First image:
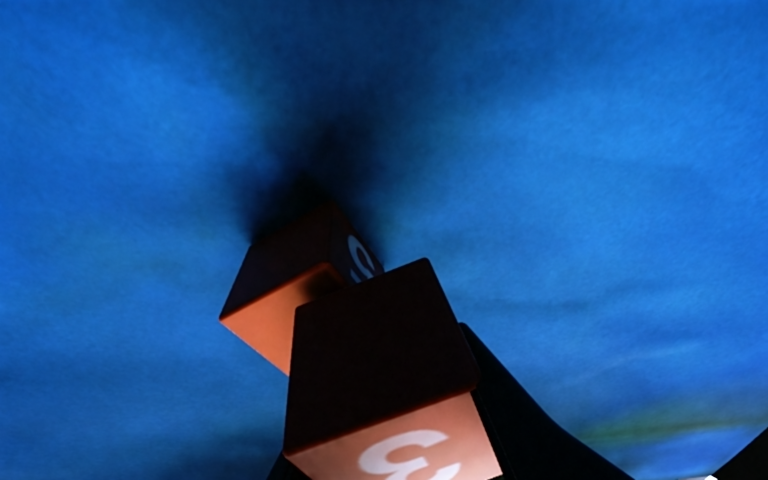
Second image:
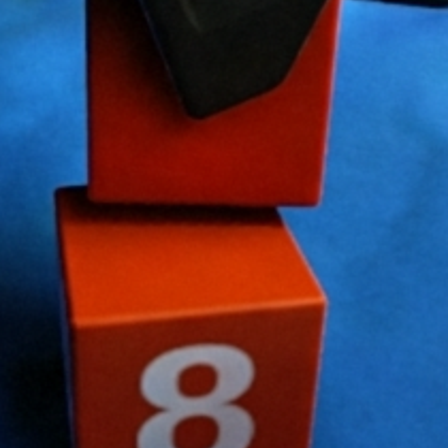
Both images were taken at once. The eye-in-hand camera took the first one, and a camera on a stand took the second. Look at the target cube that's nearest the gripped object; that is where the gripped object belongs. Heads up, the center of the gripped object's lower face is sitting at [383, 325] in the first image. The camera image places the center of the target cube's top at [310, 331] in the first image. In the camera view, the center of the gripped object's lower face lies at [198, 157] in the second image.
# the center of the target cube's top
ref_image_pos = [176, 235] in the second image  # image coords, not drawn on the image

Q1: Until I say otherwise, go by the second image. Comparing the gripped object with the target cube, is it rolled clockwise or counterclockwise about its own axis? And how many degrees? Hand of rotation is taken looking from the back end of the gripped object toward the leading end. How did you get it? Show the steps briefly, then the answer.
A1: Across its leading end, its midline runs from [95, 155] to [302, 160]
Matched to the target cube, that would run from [95, 163] to [298, 152]
So it's rolled about 10° clockwise
So: clockwise, 10°
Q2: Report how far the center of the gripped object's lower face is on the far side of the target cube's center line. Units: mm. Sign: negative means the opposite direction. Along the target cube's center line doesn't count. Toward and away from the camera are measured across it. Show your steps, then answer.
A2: The second image: leading end at [198, 157], target cube at [176, 235]
The first image: leading end at [383, 325], target cube at [310, 331]
Let g be the gap along the axis, d the offset away from the second image's camera, and s the offset to the right in the second image
s ≈ 2.7 mm
In the second image it looks 11.1 mm out along the axis: 0.82 g + 0.57 d - 0.01 s = 11.1
In the first image it looks 16.2 mm across the axis (right is positive): 0.88 d + 0.48 s = 16.2
Solving: g = 1.8 mm, d = 16.9 mm
So: 16.9
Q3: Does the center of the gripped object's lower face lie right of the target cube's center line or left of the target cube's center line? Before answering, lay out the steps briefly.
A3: Leading end at [198, 157], target cube at [176, 235]
Gap along the axis ≈ 1.8 mm
Pushed straight on, it lands at [197, 169]
Its miss has a component of 20.0 px right
Scale that way ≈ 7.37 px/mm
Offset = 20.0 / 7.37 = 2.7 mm
So: right
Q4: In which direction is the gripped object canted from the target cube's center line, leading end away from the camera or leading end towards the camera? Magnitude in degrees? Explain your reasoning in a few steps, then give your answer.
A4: If it were straight, the gripped object would be seen about 61° from end-on
It's seen about 65° from end-on
Its back end leans 65 - 61 = 4° away from the camera, so its leading end points towards the camera
So: towards, 4°
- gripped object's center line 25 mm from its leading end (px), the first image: [406, 434]
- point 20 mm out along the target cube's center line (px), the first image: [300, 414]
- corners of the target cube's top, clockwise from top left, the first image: [214, 320], [326, 260], [396, 342], [298, 386]
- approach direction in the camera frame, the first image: [-0.09, -0.54, 0.84]
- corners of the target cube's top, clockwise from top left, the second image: [52, 183], [258, 168], [331, 299], [67, 324]
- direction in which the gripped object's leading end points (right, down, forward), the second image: [0.00, 0.93, 0.37]
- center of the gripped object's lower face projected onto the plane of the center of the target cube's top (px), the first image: [382, 319]
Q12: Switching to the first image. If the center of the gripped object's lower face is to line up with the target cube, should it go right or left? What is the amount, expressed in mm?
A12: left, 16.8 mm
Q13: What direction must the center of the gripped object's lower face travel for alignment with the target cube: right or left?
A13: left
